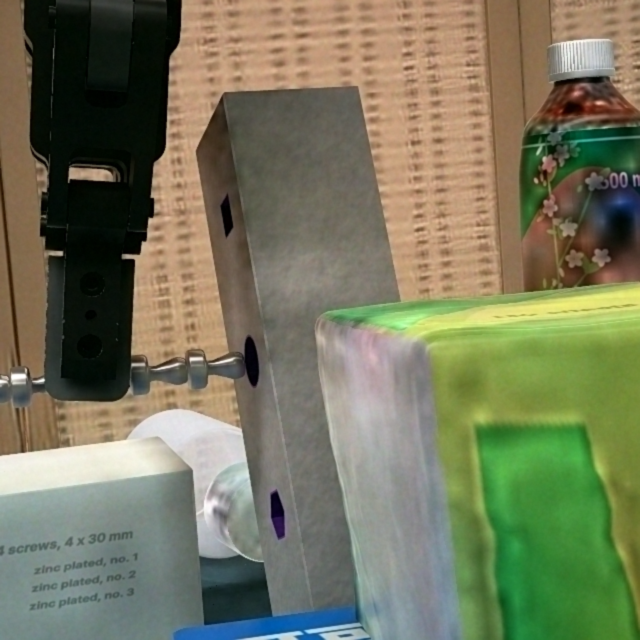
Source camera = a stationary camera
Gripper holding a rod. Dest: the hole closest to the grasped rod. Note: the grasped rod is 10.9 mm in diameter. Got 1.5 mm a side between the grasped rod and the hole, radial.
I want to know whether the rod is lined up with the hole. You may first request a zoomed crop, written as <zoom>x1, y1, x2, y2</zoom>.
<zoom>110, 240, 300, 430</zoom>
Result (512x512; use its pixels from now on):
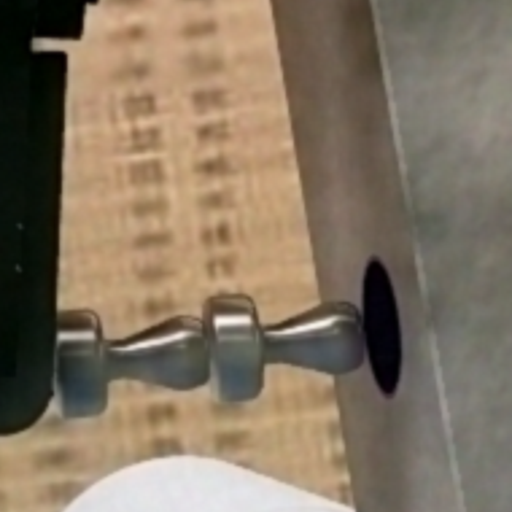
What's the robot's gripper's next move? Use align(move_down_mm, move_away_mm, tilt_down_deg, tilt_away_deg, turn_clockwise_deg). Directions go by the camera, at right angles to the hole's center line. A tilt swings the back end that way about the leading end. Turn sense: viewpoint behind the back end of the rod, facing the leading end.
align(-0.6, 0.3, 1, -6, 0)
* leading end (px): (361, 335)
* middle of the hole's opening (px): (381, 327)
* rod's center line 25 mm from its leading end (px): (117, 359)
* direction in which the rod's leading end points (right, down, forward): [0.97, -0.09, 0.20]
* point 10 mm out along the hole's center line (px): (287, 337)
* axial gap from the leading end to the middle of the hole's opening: 2.3 mm
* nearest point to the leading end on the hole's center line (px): (359, 329)
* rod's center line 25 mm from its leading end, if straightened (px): (121, 362)
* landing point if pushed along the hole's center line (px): (382, 332)
